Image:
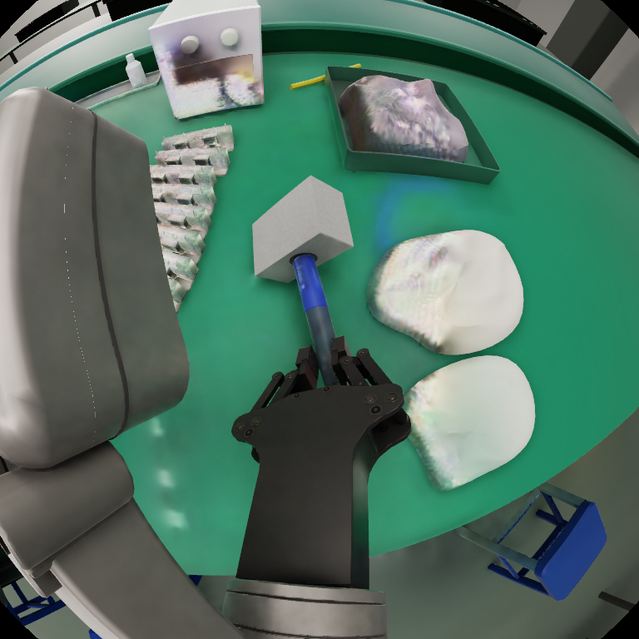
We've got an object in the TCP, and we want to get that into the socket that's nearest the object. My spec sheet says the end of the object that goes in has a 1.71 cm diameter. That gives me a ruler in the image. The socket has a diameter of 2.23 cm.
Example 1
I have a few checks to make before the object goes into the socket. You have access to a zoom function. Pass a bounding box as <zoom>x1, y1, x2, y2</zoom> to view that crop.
<zoom>250, 220, 370, 340</zoom>
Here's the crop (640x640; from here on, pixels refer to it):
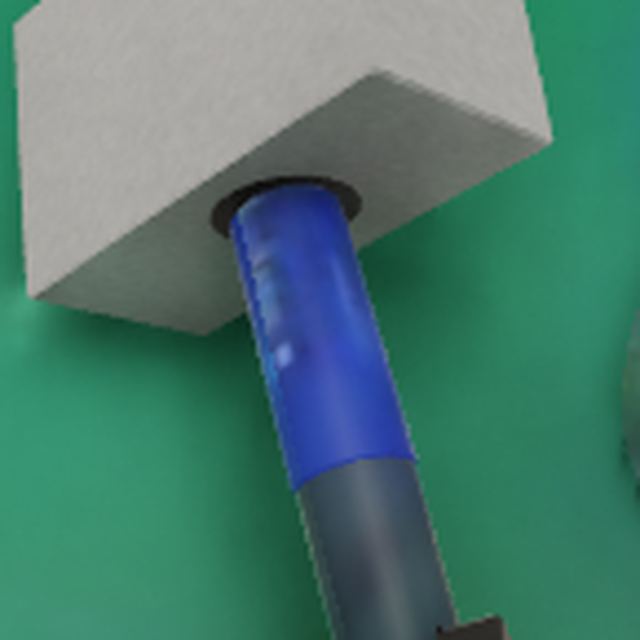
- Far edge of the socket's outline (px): (289, 244)
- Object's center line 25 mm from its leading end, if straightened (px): (304, 370)
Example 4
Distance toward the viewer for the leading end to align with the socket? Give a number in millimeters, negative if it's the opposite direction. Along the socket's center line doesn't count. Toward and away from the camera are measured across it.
-3.1
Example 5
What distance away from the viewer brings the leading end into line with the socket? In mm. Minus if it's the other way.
3.1
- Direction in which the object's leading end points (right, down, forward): [-0.25, -0.93, 0.27]
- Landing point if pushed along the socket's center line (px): (283, 203)
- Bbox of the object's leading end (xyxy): [228, 180, 339, 239]
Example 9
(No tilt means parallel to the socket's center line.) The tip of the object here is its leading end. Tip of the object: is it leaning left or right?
Left.
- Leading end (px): (283, 210)
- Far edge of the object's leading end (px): (287, 236)
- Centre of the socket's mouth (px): (285, 212)
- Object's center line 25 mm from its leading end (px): (325, 364)
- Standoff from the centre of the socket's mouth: 1.2 mm
